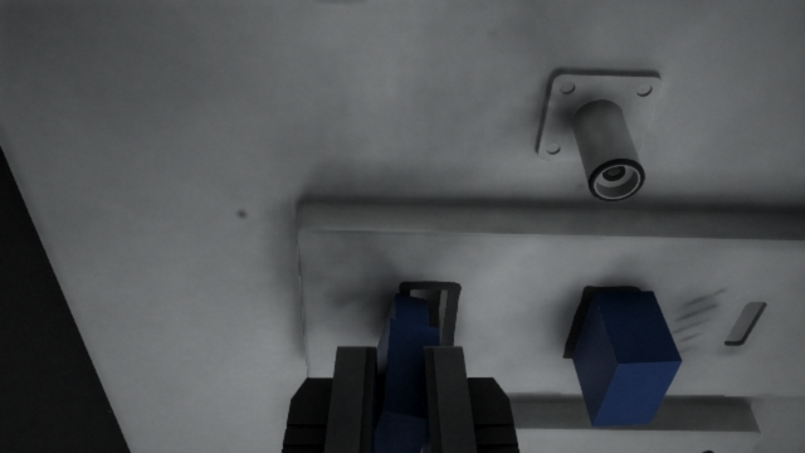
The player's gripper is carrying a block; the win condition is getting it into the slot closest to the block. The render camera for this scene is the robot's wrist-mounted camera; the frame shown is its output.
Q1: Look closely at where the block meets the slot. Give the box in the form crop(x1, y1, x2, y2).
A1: crop(300, 203, 550, 453)
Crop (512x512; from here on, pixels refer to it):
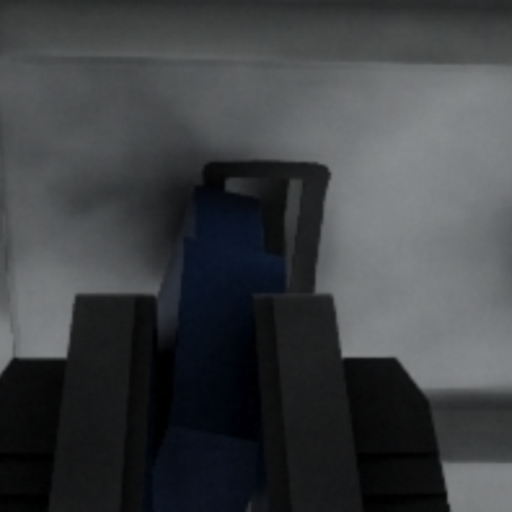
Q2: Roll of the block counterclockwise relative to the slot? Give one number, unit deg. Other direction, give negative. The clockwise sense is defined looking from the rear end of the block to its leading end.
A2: -13.4
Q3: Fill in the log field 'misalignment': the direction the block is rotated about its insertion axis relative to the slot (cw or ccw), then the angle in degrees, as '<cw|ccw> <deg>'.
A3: cw 13.4
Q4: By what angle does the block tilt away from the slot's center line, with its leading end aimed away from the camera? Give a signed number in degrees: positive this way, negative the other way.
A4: 13.2
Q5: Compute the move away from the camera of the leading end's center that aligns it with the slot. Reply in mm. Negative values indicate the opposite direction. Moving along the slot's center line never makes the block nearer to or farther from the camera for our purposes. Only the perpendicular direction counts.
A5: 0.5
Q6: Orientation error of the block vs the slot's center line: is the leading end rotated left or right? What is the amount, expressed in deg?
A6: Left, 0.6°
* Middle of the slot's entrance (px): (258, 242)
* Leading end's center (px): (201, 266)
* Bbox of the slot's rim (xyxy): [215, 176, 306, 302]
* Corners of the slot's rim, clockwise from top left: (225, 176), (306, 178), (289, 302), (215, 301)
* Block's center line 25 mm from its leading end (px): (204, 461)
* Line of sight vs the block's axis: 39.4°
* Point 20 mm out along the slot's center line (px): (266, 422)
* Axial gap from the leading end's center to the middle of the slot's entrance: 3.0 mm
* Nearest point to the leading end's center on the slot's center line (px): (259, 267)
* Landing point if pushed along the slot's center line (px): (201, 241)
